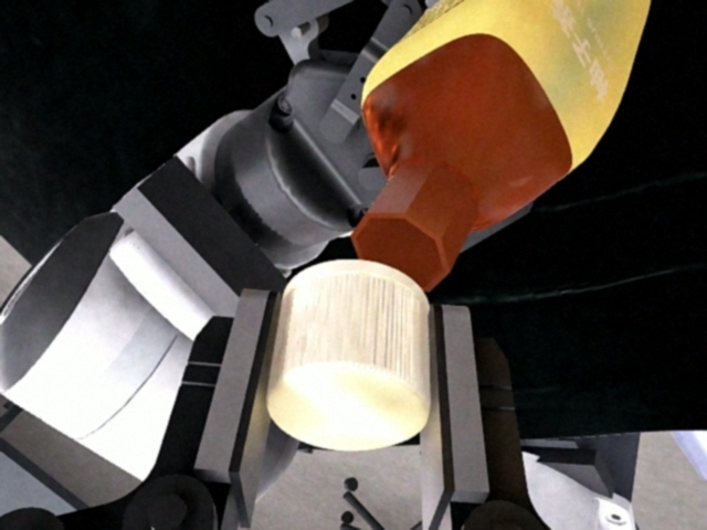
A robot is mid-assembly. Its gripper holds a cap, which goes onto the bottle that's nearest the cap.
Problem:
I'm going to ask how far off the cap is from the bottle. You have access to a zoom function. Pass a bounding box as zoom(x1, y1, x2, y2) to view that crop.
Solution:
zoom(170, 140, 530, 500)
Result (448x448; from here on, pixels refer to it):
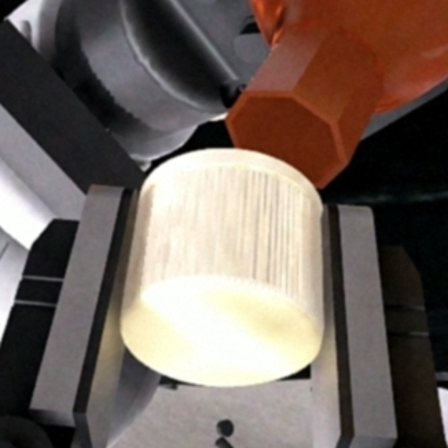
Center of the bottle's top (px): [284, 141]
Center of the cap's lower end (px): [231, 208]
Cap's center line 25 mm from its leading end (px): [221, 341]
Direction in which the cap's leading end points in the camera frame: [0.06, -0.72, 0.69]
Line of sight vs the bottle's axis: 47.0 deg
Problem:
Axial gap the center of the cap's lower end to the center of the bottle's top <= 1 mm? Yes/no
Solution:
No
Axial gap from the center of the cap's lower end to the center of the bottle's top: 19 mm
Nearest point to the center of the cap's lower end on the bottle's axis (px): [242, 213]
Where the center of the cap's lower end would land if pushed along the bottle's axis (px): [274, 137]
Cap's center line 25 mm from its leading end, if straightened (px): [160, 326]
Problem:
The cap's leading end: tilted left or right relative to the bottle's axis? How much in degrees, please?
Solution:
Left, 20.2 deg
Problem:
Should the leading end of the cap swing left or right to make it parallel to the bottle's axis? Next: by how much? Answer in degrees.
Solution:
Right, 20.2 deg
